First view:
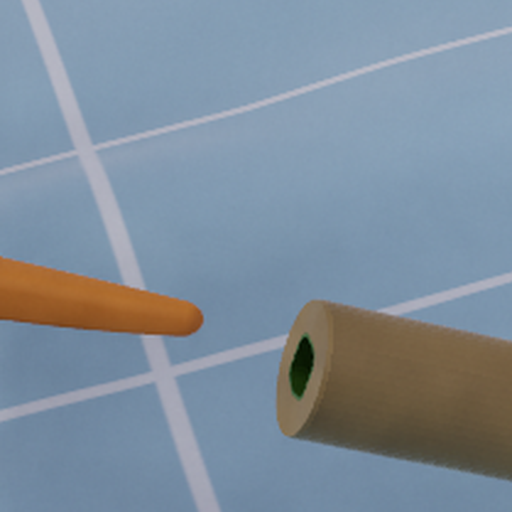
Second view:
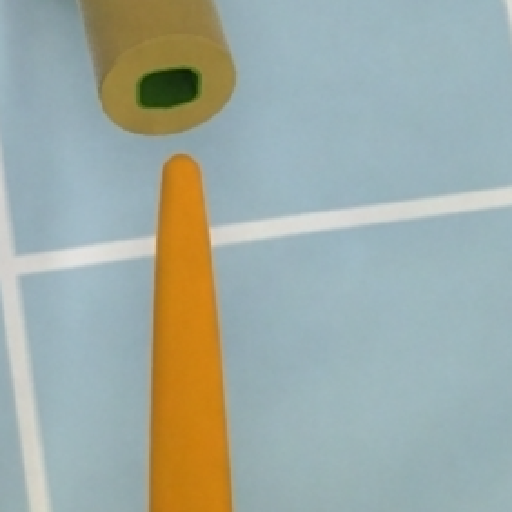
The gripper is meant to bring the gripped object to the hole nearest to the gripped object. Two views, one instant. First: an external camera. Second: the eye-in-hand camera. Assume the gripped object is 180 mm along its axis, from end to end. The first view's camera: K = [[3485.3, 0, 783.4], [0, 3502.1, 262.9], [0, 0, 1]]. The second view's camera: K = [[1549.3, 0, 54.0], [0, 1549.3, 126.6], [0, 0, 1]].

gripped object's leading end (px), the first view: (203, 322)
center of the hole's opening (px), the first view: (301, 367)
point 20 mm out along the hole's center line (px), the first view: (133, 332)
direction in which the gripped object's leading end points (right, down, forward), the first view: [0.95, 0.18, 0.25]
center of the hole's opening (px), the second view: (168, 89)
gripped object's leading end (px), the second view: (180, 156)
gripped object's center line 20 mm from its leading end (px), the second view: (184, 319)
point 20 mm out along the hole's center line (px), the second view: (204, 223)
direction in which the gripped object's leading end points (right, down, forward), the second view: [0.03, -0.81, 0.58]
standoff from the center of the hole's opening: 12.4 mm
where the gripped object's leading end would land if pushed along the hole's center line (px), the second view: (159, 75)
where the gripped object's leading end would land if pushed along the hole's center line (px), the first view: (306, 344)

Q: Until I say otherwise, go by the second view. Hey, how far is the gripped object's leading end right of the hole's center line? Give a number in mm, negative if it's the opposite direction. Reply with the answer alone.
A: -0.6

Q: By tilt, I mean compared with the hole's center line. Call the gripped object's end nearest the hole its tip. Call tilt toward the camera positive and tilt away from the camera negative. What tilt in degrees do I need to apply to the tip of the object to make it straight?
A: -4.4°

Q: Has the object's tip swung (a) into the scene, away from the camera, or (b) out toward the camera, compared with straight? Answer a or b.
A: b

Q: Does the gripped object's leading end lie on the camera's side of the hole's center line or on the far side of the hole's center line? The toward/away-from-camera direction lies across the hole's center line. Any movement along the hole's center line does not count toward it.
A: camera's side

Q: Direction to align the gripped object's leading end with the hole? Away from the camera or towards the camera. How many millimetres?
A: 2.7 mm away

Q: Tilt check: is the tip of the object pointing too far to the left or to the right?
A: right
